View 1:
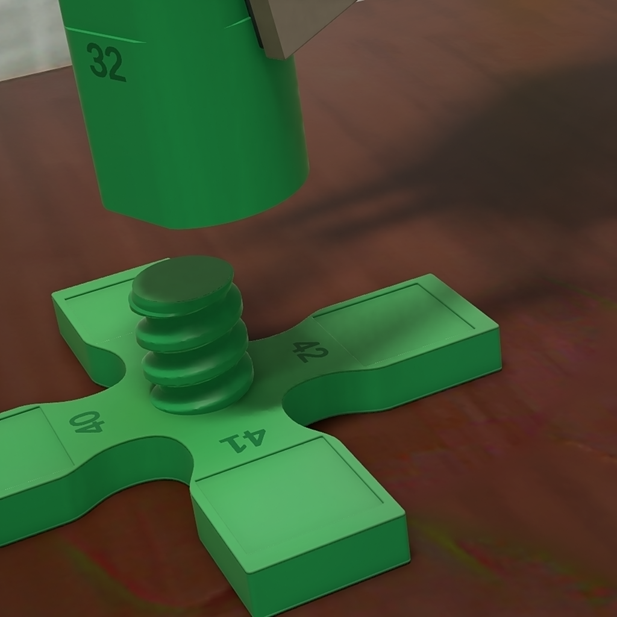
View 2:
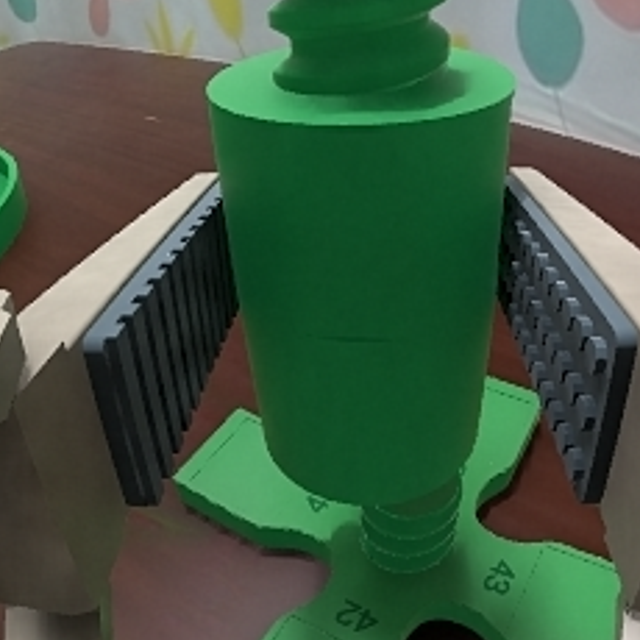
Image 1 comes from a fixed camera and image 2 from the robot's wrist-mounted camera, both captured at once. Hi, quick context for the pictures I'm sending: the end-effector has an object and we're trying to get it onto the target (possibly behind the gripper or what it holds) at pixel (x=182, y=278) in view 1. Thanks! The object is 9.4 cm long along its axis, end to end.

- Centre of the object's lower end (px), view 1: (205, 180)
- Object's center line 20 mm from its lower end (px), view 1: (188, 86)
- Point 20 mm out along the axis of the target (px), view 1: (166, 191)
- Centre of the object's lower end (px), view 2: (370, 418)
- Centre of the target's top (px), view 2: (410, 477)
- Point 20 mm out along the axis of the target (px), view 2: (415, 418)
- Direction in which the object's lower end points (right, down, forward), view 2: [0.03, 0.80, 0.60]
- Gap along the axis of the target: 23 mm
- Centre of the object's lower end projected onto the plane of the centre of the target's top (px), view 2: (370, 486)
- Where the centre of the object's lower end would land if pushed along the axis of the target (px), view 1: (222, 281)
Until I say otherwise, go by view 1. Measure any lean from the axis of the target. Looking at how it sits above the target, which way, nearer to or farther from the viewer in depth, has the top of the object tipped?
Toward the viewer
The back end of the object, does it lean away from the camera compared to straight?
No
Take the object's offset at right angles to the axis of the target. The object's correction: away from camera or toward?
Away from the camera.
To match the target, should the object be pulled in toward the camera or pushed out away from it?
Pushed out
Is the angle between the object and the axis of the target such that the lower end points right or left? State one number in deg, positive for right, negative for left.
0.4
